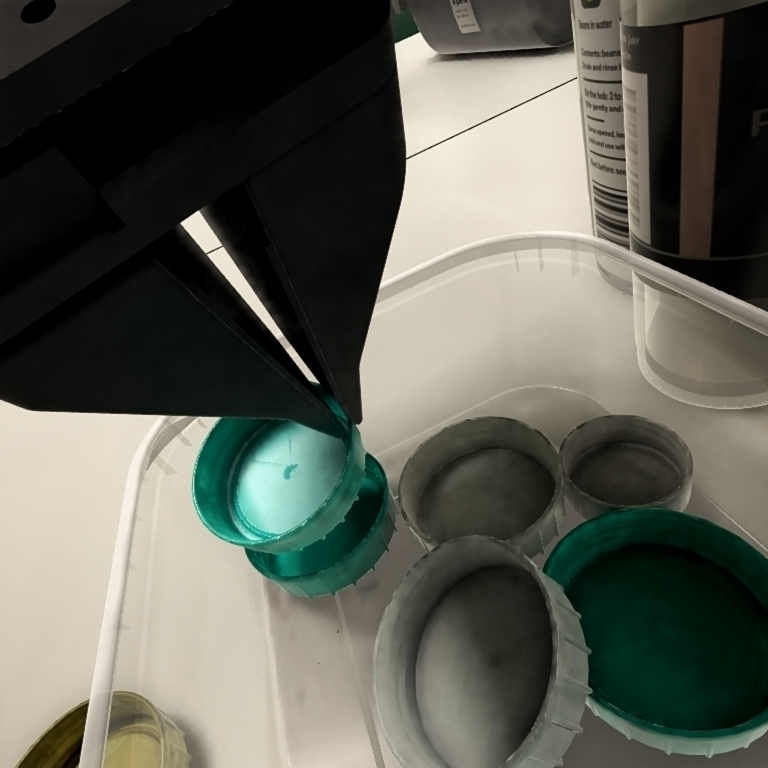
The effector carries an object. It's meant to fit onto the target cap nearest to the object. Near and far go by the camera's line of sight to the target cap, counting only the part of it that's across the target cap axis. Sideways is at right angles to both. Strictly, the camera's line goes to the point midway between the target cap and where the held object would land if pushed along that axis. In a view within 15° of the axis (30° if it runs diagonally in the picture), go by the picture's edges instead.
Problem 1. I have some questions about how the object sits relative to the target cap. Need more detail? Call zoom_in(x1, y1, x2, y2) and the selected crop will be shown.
zoom_in(150, 380, 420, 650)
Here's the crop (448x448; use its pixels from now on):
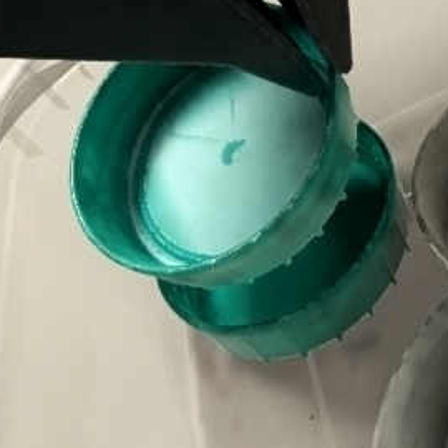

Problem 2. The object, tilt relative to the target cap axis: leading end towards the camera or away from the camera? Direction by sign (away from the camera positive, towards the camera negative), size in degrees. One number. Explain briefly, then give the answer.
If it were straight, the object would be seen about 50° from end-on
It's seen about 36° from end-on
Its back end leans 50 - 36 = 14° towards the camera, so its leading end points away from the camera
Answer: +14

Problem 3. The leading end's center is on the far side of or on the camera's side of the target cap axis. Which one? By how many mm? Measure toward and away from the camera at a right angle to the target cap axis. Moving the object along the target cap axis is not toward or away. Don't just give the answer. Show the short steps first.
Leading end at (237, 156), target cap at (272, 207)
Gap along the axis ≈ 12.6 mm
Pushed straight on, it lands at (271, 207)
Its miss has a component of 1.1 px away from the camera
Scale that way ≈ 4.45 px/mm
Offset = 1.1 / 4.45 = 0.2 mm
Answer: far side, 0.2 mm

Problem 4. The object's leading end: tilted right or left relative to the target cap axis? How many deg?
right, 9 degrees

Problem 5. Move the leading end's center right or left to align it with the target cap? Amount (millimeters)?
0.0 mm
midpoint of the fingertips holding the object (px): (307, 52)
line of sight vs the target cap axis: 46 degrees
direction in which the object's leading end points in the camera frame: [0.30, 0.52, 0.80]
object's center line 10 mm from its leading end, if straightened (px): (207, 112)
